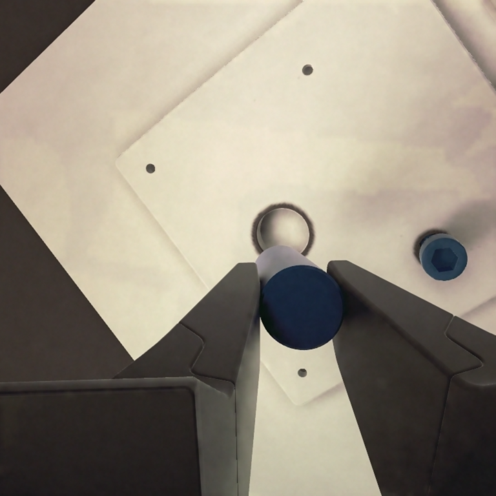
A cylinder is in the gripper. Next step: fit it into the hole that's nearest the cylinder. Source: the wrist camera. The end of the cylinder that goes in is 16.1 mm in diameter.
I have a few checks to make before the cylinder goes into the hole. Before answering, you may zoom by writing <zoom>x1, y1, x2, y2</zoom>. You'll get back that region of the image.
<zoom>160, 150, 410, 400</zoom>
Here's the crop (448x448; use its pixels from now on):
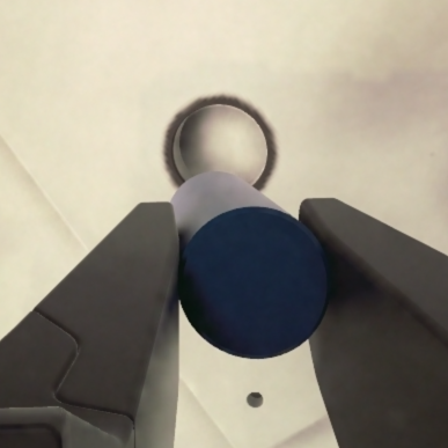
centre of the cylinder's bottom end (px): [216, 222]
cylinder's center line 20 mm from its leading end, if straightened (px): [198, 261]
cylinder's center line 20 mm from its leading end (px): [228, 241]
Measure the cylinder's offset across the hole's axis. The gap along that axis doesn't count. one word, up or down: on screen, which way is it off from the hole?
down
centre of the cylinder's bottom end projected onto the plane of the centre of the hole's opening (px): [237, 177]
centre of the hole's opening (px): [219, 152]
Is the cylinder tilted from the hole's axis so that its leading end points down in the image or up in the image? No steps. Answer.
down
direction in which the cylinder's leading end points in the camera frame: [-0.02, -0.08, 1.00]
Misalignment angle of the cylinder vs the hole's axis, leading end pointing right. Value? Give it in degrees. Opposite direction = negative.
-12
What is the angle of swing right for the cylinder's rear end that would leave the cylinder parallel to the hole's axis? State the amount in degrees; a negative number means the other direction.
-12
